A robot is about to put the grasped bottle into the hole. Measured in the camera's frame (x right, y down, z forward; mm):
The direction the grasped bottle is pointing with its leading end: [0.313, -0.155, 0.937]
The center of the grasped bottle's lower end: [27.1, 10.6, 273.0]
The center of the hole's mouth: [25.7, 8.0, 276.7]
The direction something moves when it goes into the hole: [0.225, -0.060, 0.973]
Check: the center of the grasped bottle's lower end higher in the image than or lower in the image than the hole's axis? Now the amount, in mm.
2.4 mm lower

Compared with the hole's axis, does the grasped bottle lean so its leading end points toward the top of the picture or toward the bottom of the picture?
Up

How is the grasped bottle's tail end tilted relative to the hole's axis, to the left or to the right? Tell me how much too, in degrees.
5° left

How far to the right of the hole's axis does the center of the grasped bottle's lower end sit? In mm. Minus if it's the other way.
2.2
